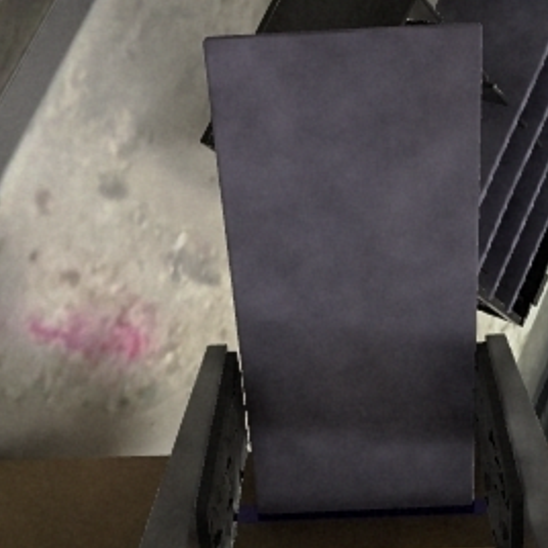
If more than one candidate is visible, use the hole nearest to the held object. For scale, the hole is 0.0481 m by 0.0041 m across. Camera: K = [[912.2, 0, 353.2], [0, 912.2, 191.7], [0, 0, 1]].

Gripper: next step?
It's lined up and straight, so push it straight in.
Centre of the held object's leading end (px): (365, 507)
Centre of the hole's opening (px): (365, 509)
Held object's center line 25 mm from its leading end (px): (361, 416)
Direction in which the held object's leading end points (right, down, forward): [0.04, 0.90, 0.43]
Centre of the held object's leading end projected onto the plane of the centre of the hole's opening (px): (365, 509)
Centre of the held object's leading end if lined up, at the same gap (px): (365, 507)
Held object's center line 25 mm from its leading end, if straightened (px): (361, 415)
